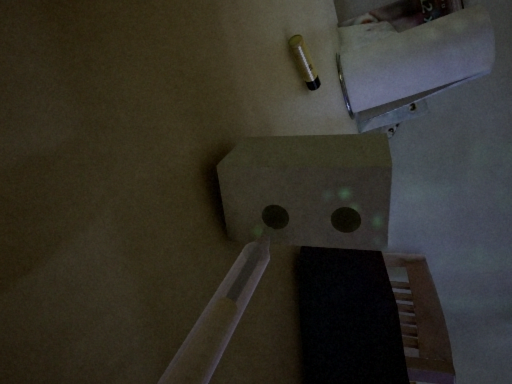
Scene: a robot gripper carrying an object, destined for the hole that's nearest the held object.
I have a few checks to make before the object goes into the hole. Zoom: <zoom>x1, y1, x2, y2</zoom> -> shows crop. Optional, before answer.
<zoom>200, 180, 320, 300</zoom>
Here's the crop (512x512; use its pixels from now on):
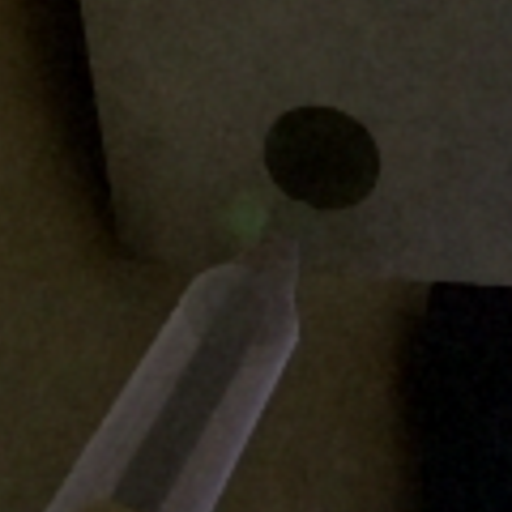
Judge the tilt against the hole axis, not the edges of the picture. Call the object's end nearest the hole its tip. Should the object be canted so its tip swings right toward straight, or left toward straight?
Left
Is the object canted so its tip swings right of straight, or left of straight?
Right
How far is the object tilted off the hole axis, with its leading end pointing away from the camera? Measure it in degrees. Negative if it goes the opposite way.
1
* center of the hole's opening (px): (321, 158)
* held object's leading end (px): (294, 222)
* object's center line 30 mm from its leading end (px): (184, 416)
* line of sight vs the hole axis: 33 deg
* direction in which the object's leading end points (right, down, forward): [0.31, -0.40, 0.86]
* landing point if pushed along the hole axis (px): (324, 155)
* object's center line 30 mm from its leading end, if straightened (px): (202, 429)
